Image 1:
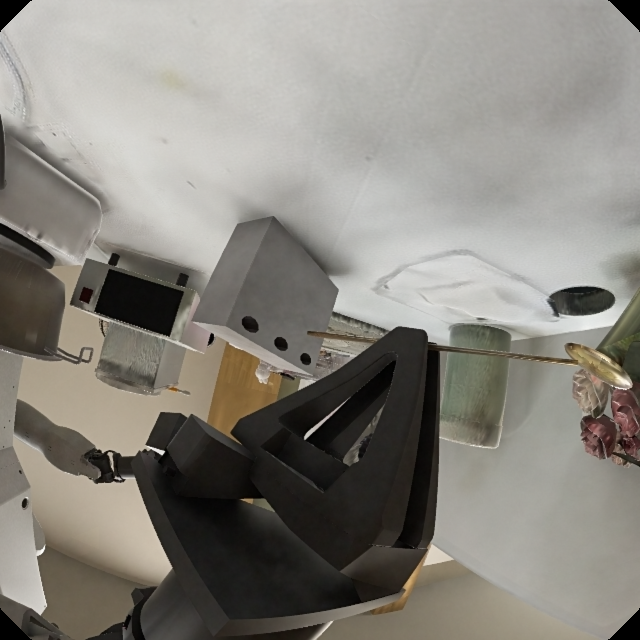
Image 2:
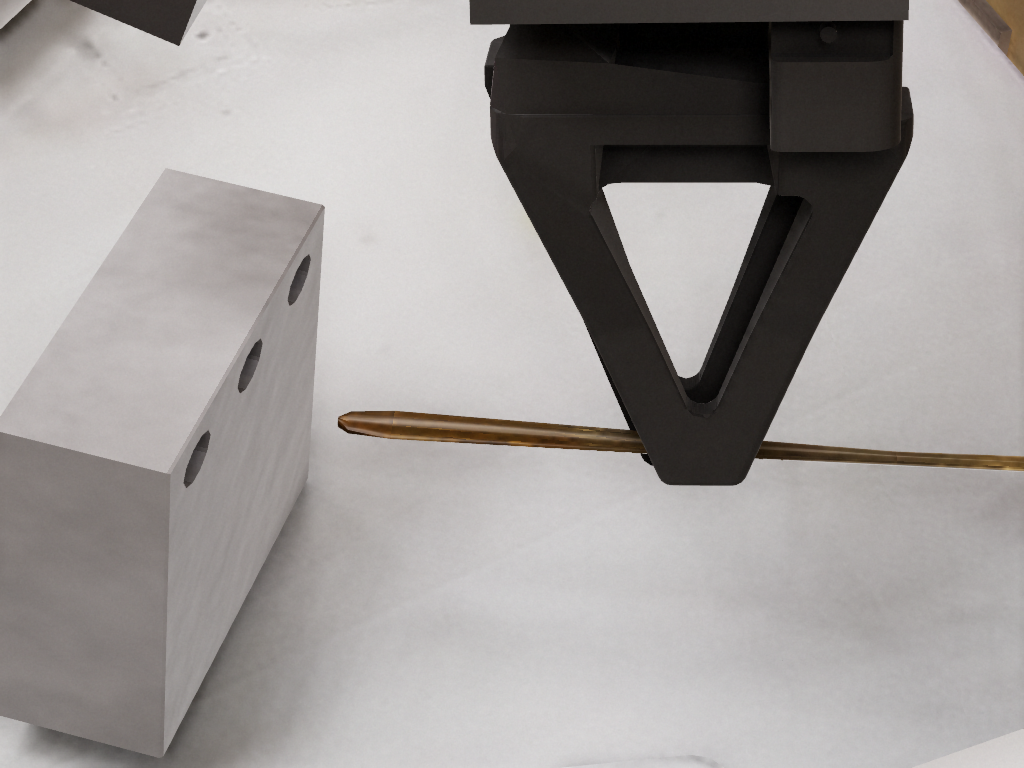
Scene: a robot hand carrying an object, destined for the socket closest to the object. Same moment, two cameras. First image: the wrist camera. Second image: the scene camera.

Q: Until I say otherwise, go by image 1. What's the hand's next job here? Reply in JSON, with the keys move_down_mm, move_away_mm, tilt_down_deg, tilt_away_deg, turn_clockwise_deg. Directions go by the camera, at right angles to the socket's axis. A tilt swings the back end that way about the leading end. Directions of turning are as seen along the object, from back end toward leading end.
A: {"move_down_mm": 8.0, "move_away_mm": -1.7, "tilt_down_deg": 0, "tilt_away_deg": 12, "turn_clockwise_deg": 0}
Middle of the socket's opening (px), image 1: x=281, y=343
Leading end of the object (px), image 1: x=308, y=333
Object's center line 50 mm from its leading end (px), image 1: x=387, y=342
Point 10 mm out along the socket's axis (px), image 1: x=295, y=346
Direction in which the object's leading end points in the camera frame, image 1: [-0.70, -0.05, 0.71]
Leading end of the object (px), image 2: x=338, y=421
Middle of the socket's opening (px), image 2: x=250, y=366
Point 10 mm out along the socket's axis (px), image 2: x=304, y=379
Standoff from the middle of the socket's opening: 16.4 mm
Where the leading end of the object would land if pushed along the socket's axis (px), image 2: x=249, y=400
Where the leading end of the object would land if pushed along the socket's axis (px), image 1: x=285, y=330
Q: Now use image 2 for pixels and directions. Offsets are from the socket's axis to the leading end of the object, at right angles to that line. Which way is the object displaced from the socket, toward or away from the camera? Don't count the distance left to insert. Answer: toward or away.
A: away
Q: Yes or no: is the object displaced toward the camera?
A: No
